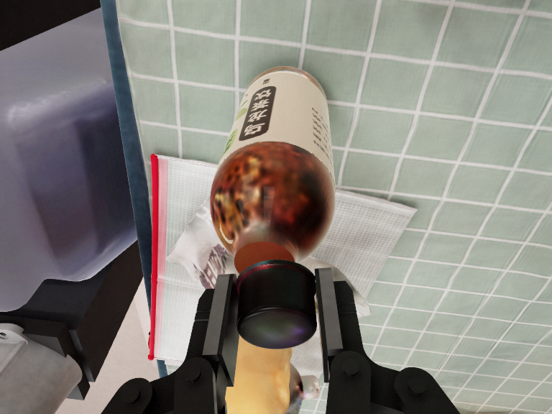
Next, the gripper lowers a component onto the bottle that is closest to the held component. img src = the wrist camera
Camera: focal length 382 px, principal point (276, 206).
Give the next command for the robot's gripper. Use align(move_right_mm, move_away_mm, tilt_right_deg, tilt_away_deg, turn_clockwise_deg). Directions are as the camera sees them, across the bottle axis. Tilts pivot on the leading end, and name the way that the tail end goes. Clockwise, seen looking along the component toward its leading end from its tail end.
align(-5.9, -3.6, -5, -4, 0)
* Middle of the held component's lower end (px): (276, 285)
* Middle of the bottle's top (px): (264, 264)
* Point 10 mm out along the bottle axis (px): (262, 282)
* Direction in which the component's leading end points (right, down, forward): [-0.01, -0.67, 0.74]
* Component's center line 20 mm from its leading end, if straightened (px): (272, 326)
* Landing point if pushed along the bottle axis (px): (277, 271)
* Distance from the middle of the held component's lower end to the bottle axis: 6.9 mm
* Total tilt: 7 deg
